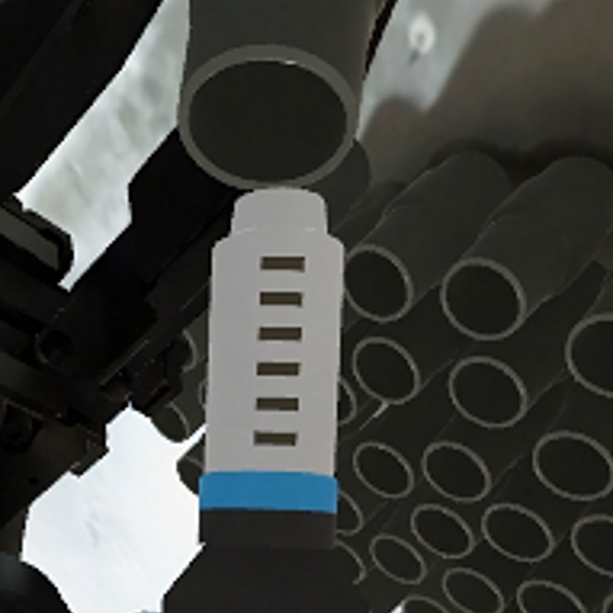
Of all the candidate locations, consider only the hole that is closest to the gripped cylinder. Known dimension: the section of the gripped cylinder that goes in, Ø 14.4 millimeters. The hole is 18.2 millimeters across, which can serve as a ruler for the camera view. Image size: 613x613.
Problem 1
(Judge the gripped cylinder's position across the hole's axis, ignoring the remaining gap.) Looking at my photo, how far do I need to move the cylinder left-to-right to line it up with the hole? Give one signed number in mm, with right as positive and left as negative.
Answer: -3 mm

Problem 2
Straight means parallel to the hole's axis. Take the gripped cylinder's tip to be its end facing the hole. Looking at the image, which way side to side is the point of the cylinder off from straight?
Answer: Left

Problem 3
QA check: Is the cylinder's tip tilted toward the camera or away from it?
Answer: The tip is tilted 20° toward the camera.

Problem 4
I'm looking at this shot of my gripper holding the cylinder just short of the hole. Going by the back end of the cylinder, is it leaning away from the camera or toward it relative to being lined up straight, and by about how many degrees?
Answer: Away from the camera, 20°
